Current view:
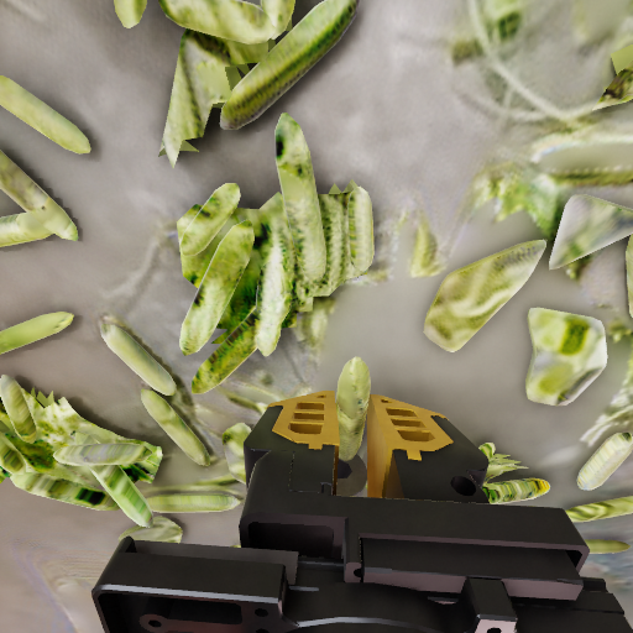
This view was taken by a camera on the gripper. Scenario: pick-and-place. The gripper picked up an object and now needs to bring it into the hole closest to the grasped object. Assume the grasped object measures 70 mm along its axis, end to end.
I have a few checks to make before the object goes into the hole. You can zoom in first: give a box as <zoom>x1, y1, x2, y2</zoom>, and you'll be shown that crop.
<zoom>270, 360, 400, 490</zoom>
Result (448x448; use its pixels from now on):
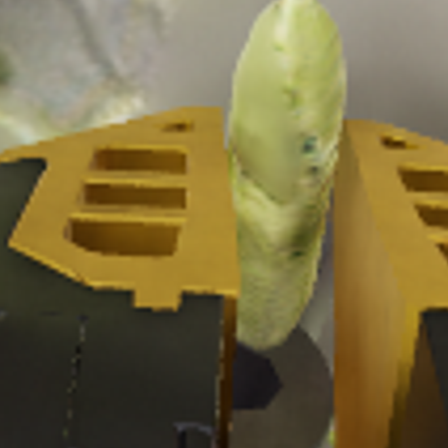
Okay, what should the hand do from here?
Swing the object's back end 4° right and 11° away from the camera, pivoting on its leading end. Shift the object 2.5 mm left and 5.7 mm towards the camera. Then guide it straight in.
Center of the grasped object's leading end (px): x=256, y=343
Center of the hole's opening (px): x=231, y=375
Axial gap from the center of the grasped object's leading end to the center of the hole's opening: 1.3 mm
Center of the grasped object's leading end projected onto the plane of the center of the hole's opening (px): x=255, y=350
